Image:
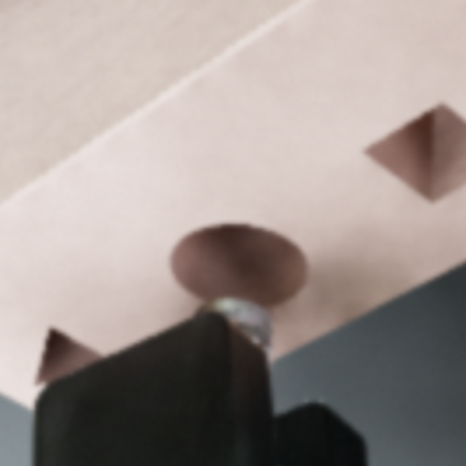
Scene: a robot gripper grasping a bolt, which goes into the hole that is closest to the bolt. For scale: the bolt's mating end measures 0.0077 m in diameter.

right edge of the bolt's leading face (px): (273, 324)
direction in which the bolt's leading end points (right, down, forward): [0.02, -0.84, 0.55]
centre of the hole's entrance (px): (239, 267)
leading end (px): (233, 321)
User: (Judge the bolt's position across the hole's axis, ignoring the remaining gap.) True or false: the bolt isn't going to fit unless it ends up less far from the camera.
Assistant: True
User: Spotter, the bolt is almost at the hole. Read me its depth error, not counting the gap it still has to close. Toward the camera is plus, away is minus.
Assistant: -6.4 mm
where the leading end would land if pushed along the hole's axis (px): (235, 307)
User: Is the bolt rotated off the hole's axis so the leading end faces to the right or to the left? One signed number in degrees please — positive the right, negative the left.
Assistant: -1
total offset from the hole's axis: 6.4 mm
